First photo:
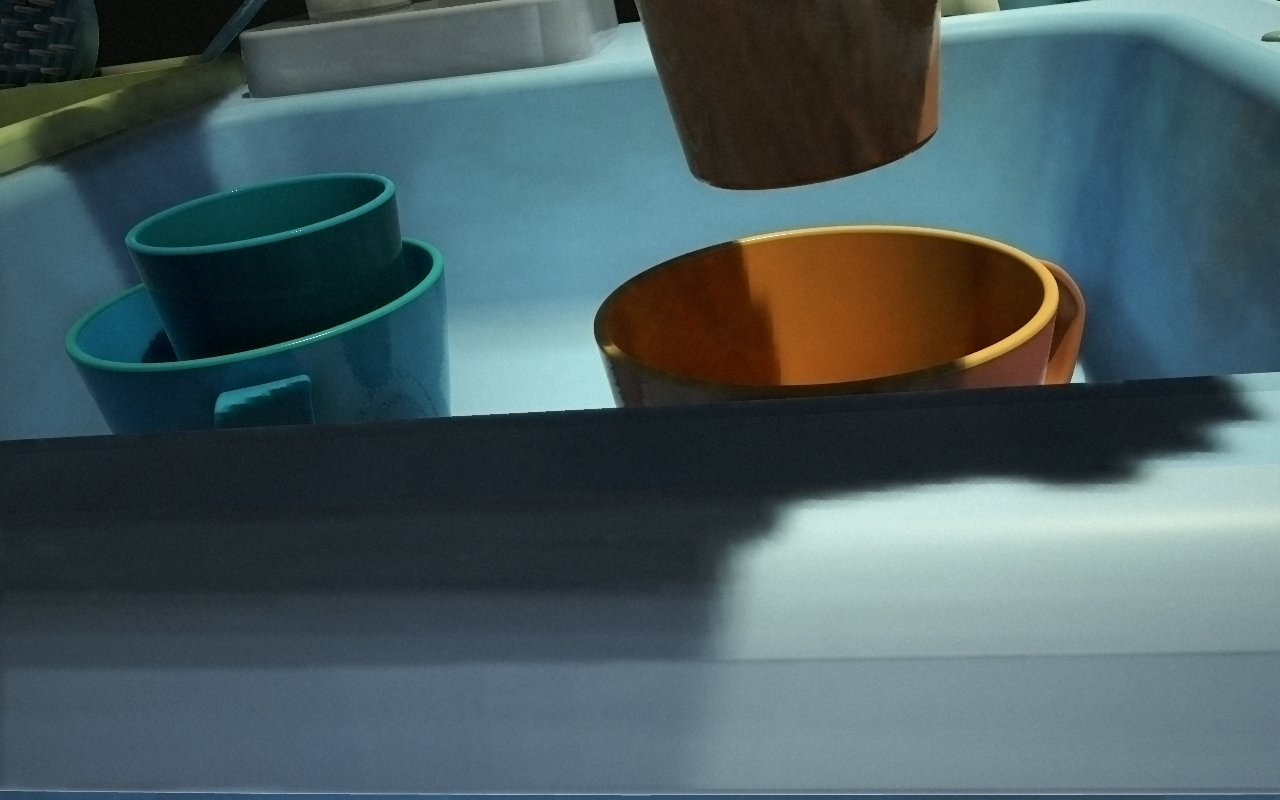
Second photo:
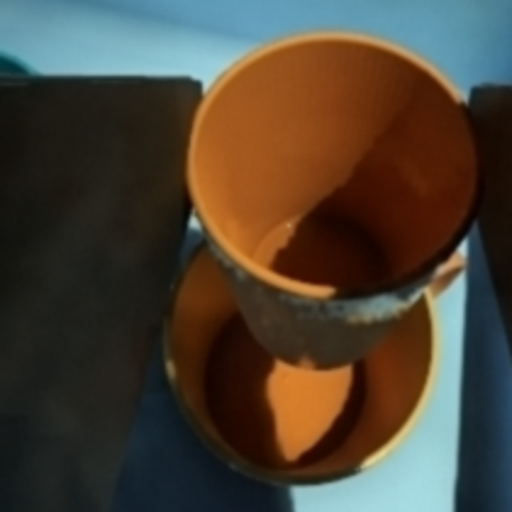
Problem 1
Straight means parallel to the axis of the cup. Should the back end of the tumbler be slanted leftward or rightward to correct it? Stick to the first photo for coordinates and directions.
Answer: It should be slanted rightward.
